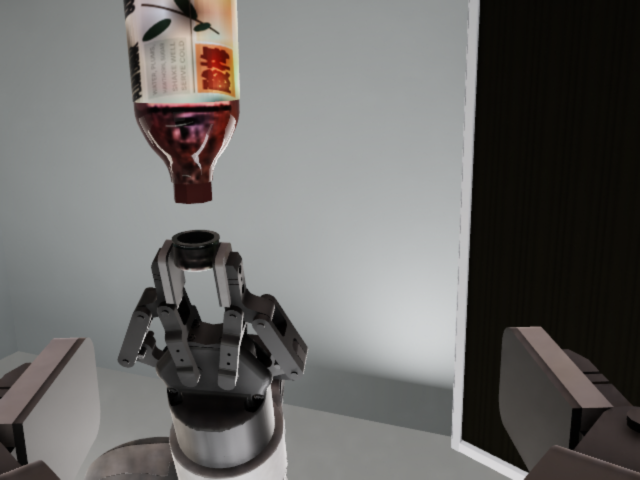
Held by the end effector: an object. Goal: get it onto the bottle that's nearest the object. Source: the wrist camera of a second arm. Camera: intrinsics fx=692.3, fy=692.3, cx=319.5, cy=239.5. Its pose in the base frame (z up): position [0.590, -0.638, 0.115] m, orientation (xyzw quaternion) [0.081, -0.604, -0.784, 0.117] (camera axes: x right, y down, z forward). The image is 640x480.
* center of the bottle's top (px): [193, 200]
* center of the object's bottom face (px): [195, 237]
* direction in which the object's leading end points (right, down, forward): [0.00, -0.94, -0.34]
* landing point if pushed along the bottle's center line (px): [193, 200]
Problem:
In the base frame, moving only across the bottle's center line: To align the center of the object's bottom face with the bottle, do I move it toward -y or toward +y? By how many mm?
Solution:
Hard to tell from this view: probably between 9 mm -y and 4 mm +y. A closer look or another angle would help.
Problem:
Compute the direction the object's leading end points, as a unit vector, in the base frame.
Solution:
[0.01, -0.08, -1.00]
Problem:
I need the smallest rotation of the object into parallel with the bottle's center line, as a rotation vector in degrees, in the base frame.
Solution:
[5, 1, 0]
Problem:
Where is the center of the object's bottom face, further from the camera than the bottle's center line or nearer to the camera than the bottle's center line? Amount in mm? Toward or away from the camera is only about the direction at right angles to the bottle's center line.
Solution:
Can't tell exactly from this view: probably between 3 mm nearer and 11 mm further. A closer look or another angle would help.
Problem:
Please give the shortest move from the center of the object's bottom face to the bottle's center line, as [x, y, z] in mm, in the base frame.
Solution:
[0.0, 0.3, 0.0]
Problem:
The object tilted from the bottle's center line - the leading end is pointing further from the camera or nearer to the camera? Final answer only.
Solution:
nearer
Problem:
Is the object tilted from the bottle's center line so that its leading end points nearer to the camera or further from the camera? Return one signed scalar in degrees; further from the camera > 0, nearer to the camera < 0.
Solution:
-5
